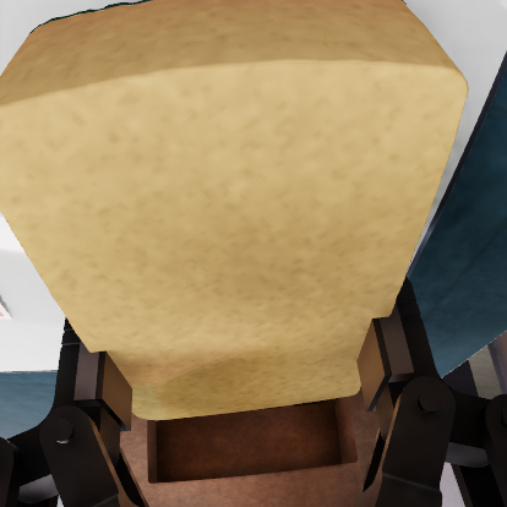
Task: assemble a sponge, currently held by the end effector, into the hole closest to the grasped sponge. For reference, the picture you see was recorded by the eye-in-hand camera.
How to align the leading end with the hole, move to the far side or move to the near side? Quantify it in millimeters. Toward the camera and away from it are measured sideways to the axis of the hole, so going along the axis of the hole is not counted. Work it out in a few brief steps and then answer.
Leading end at (246, 369), hole at (251, 431)
Gap along the axis ≈ 15.8 mm
Pushed straight in, it lands at (245, 388)
Its miss has a component of 42.0 px to the far side
Scale that way ≈ 2.66 px/mm
Offset = 42.0 / 2.66 = 15.8 mm
Final answer: 15.8 mm to the near side

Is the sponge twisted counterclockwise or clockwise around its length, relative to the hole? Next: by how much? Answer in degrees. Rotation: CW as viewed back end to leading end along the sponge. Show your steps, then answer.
Across its leading end, its midline runs from (150, 380) to (343, 357)
Matched to the hole, that would run from (150, 380) to (343, 357)
So it's rolled about 0°
Final answer: 0°

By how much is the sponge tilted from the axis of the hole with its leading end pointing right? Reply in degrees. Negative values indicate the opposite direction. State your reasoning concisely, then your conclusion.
Leading end at (246, 369)
50 mm back along its center line: (237, 277)
If it were straight, that would be at (254, 274)
The difference has a component of 16.9 px left
At about 4.31 px/mm, that's 16.9 / 4.31 = 3.9 mm
Its back end leans asin(3.9 / 50) = 4° that way, so its leading end points right
Final answer: 4

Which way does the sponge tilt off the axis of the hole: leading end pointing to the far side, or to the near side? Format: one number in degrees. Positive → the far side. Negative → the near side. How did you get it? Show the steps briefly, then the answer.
If it were straight, the sponge would be seen about 26° from end-on
It's seen about 25° from end-on
Its back end leans 26 - 25 = 1° to the near side, so its leading end points to the far side
Final answer: 1
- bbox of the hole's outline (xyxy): [144, 381, 362, 483]
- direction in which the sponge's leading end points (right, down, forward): [0.00, 0.46, 0.89]
